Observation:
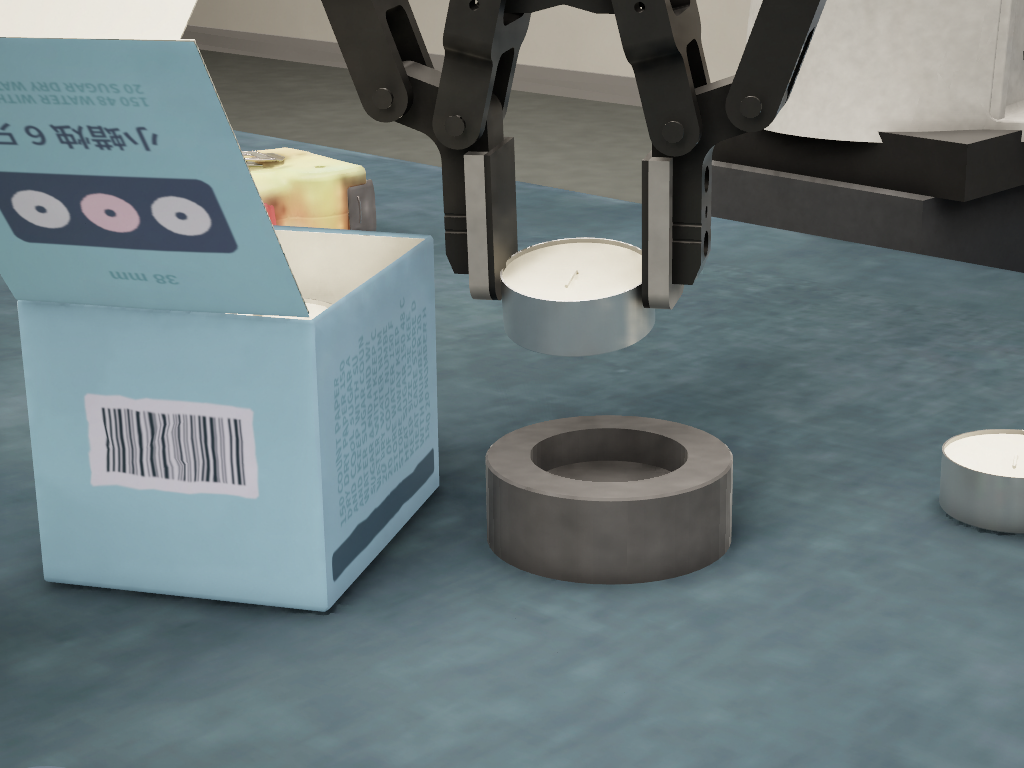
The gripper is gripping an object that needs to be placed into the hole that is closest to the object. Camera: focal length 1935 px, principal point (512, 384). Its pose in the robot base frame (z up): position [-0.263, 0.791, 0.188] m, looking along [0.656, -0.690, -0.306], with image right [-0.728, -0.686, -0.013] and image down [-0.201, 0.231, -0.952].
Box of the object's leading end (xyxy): [503, 290, 655, 357]
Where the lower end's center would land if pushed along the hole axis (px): (579, 442)
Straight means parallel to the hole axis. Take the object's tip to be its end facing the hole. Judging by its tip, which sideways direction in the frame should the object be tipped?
Left
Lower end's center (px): (579, 323)
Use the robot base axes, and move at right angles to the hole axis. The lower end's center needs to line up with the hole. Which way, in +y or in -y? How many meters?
+y, 0.002 m
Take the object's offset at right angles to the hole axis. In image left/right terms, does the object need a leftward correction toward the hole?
No
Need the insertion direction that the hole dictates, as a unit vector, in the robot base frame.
[0.00, 0.00, -1.00]
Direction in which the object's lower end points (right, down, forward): [0.06, 0.88, 0.46]
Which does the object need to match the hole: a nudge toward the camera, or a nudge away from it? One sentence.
It needs a nudge toward the camera.
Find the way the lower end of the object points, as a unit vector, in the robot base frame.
[0.08, -0.16, -0.98]
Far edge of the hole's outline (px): (608, 428)
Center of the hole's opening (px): (608, 454)
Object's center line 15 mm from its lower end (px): (576, 268)
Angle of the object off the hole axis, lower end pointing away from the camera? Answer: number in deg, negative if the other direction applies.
+10
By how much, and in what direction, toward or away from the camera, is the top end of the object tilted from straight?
10° toward the camera
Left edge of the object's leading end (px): (503, 326)
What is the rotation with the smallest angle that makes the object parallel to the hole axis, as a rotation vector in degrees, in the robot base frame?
[9, 5, 0]
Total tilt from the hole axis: 10°
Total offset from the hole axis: 0.012 m
